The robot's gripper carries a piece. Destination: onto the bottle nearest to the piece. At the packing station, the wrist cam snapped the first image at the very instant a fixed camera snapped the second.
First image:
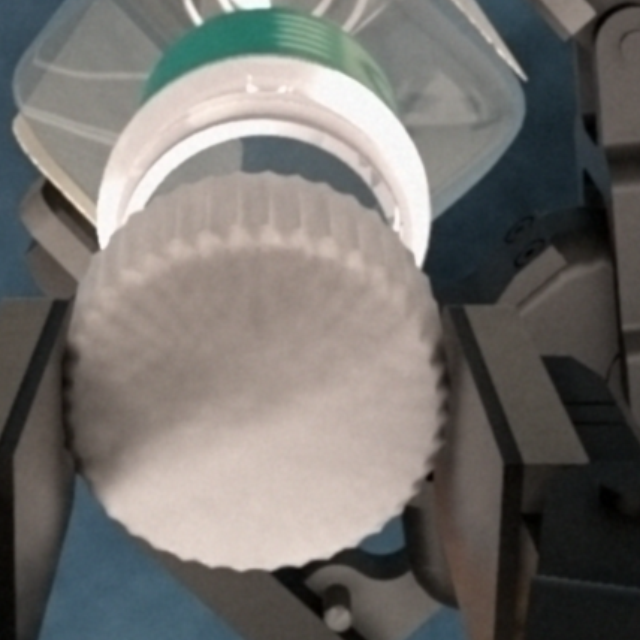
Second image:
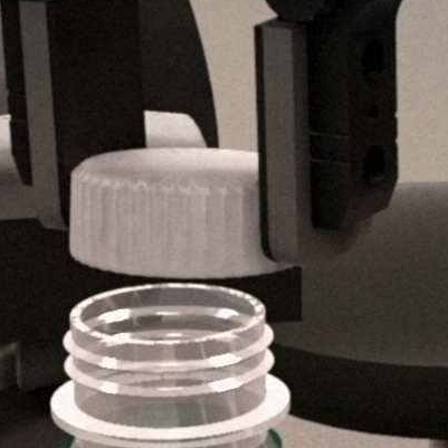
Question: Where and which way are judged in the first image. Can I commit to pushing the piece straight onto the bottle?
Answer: No. Tilt the piece's tail end 6 degrees toward the camera, pivoting on its leading end. Shift the piece 5 mm toward the camera. Then slide it straight on.
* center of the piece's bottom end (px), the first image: [254, 338]
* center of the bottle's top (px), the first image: [262, 260]
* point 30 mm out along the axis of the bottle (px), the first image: [256, 377]
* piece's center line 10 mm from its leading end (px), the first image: [254, 389]
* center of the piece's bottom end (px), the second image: [188, 254]
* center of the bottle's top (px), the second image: [167, 312]
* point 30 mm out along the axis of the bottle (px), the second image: [161, 124]
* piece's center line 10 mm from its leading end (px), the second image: [189, 191]
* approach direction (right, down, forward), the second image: [0.03, 0.93, 0.36]
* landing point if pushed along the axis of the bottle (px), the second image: [189, 304]
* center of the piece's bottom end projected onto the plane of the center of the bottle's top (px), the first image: [256, 309]
